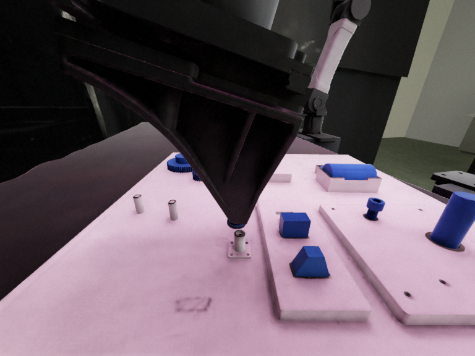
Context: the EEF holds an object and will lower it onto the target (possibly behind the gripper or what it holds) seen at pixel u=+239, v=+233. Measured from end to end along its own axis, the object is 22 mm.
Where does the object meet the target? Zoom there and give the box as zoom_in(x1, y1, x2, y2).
zoom_in(180, 190, 280, 290)
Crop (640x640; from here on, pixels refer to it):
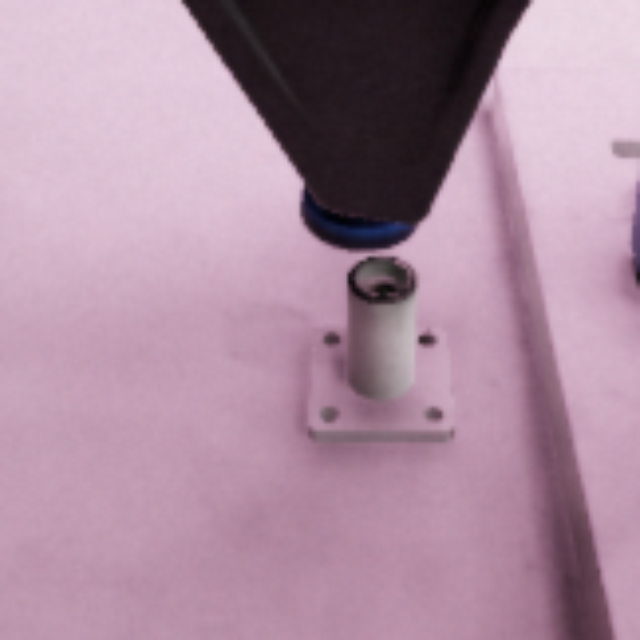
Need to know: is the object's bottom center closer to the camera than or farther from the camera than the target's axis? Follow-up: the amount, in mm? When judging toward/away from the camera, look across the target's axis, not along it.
farther, 3.0 mm
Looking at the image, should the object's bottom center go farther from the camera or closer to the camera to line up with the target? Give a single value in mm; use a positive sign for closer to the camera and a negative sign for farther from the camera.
3.0
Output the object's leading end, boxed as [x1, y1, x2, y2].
[300, 181, 420, 254]
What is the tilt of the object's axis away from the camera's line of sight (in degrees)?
54 deg
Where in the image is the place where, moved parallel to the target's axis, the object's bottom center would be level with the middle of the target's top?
(359, 259)
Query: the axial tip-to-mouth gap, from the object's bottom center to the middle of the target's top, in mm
6.4 mm
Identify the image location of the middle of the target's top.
(382, 276)
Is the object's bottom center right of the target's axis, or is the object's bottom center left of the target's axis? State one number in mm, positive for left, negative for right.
2.8
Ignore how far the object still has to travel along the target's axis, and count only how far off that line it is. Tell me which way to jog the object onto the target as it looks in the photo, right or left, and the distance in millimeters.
Right, 2.8 millimeters
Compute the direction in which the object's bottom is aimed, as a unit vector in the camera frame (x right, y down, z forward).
[-0.05, 0.92, 0.38]
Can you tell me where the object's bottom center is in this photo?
(360, 216)
